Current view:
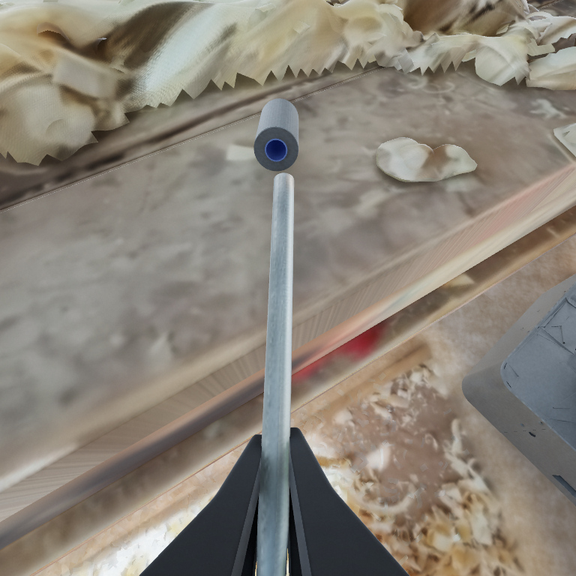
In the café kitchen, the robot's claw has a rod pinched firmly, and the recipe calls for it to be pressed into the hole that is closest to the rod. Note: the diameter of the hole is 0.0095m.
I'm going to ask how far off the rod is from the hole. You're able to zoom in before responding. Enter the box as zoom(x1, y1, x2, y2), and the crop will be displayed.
zoom(200, 80, 350, 230)
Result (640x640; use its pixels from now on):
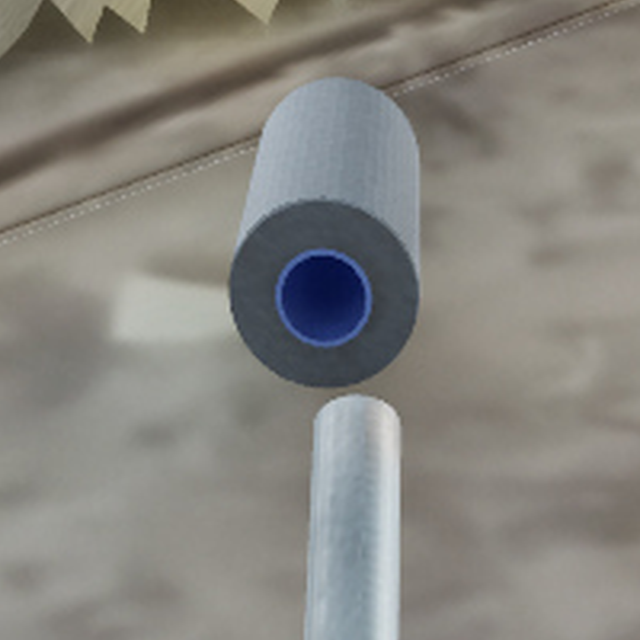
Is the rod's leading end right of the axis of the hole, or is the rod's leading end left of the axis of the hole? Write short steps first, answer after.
Leading end at x=357, y=421, hole at x=323, y=299
Gap along the axis ≈ 27.9 mm
Pushed straight in, it lands at x=365, y=300
Its miss has a component of 41.6 px right
Scale that way ≈ 9.05 px/mm
Offset = 41.6 / 9.05 = 4.6 mm
Answer: right
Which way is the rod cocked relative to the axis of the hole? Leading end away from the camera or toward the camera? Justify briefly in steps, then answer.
Leading end at x=357, y=421
20 mm back along its center line: x=352, y=587
If it were straight, that would be at x=350, y=531
The difference has a component of 62.6 px away from the camera
At about 9.76 px/mm, that's 62.6 / 9.76 = 6.4 mm
Its back end leans asin(6.4 / 20) = 19° that way, so its leading end points toward the camera
Answer: toward
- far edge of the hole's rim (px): x=320, y=341
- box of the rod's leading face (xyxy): [314, 388, 400, 452]
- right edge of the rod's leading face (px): x=401, y=424
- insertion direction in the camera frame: [0.02, -0.71, 0.71]
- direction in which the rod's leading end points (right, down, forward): [0.02, -0.90, 0.44]
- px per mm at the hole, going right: 9.1
